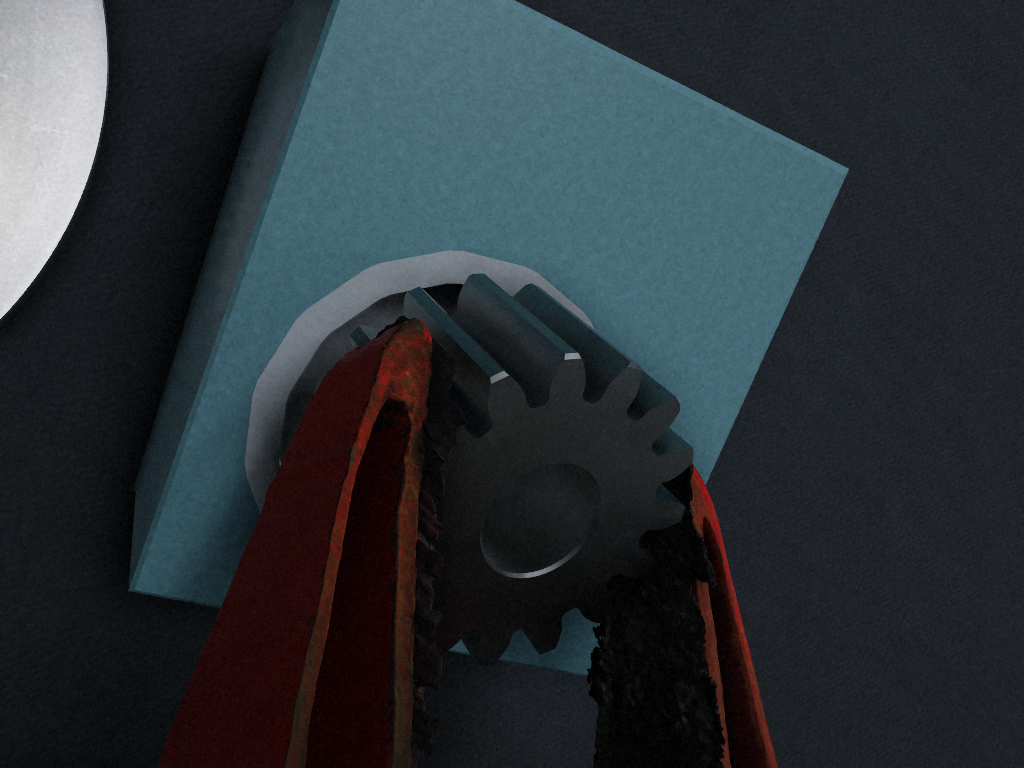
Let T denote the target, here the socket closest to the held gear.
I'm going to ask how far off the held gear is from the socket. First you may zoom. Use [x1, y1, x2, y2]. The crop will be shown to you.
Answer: [180, 130, 750, 700]
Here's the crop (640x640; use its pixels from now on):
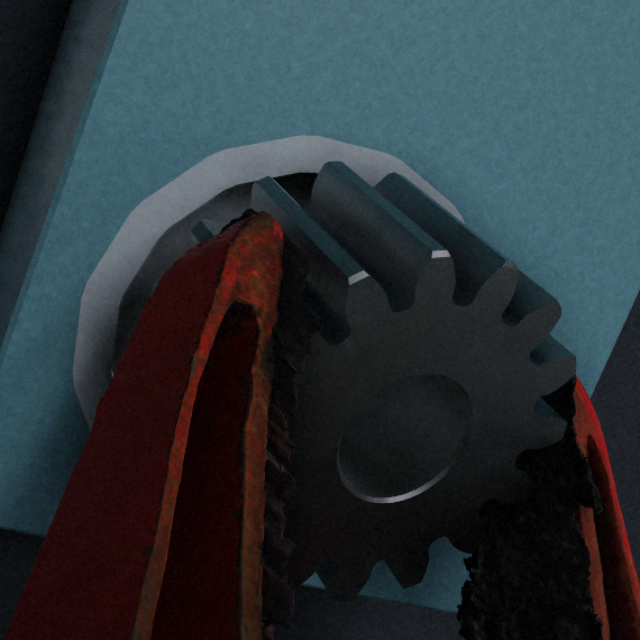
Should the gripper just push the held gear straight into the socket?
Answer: Not yet. Tilt the held gear's tail end 7.6 degrees left and 9.6 degrees toward the top of the picture, pivoting on its leading end. Shift the held gear 4.7 mm toward the bottom of the picture. Then push it straight in.
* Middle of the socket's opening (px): (295, 349)
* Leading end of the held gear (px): (311, 325)
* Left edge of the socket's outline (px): (111, 371)
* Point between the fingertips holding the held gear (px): (378, 352)
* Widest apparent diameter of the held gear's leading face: 352 px
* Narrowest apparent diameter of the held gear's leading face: 277 px
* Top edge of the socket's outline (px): (290, 172)
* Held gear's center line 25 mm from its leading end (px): (405, 438)
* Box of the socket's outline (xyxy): [112, 172, 459, 509]
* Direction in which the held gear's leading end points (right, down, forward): [-0.44, -0.44, 0.79]
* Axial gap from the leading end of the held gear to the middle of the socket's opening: 4.6 mm
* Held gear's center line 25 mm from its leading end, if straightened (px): (377, 408)
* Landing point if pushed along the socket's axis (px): (301, 313)
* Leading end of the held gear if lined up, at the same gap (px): (304, 362)
